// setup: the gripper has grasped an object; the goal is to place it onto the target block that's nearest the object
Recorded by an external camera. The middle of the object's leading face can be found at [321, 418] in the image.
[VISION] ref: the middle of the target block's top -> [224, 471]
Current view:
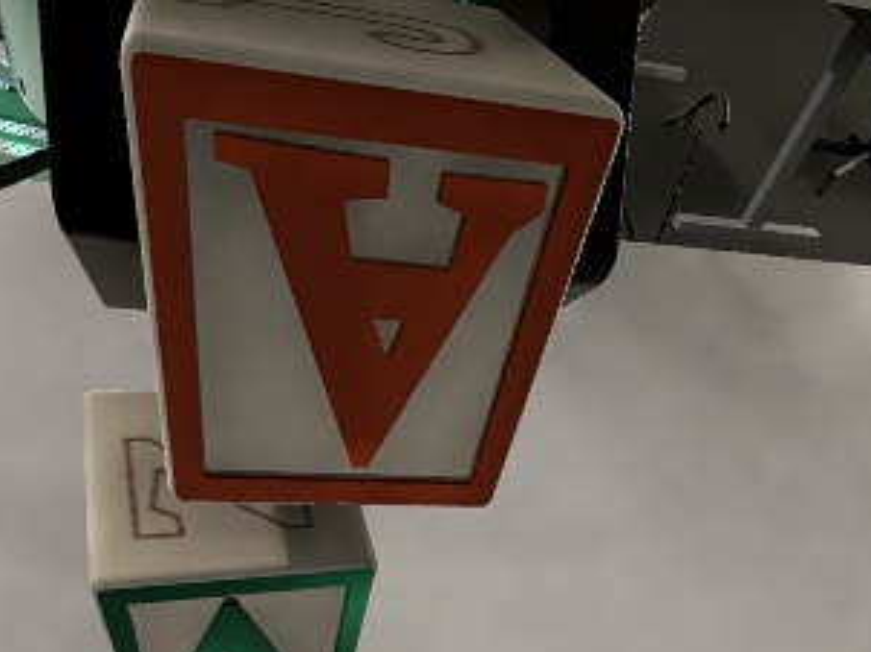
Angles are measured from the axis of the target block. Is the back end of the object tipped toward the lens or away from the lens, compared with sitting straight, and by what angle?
Away from the lens, 7°
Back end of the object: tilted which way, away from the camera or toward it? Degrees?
Away from the camera, 7°
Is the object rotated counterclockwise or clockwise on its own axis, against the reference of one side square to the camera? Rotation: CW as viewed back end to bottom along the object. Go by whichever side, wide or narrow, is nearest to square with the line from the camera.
counterclockwise
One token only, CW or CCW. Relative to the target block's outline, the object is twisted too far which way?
CW
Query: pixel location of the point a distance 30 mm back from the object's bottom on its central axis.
[358, 21]
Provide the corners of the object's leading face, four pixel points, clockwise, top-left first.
[176, 338], [430, 354], [493, 513], [169, 507]
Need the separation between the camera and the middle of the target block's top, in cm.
8.1 cm
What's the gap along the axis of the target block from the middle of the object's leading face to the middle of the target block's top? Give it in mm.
8.0 mm
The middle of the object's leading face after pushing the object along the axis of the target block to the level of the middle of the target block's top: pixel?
[315, 476]
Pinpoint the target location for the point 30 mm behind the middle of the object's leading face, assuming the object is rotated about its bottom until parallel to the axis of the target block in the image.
[362, 38]
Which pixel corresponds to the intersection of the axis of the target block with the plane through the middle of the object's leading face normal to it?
[221, 410]
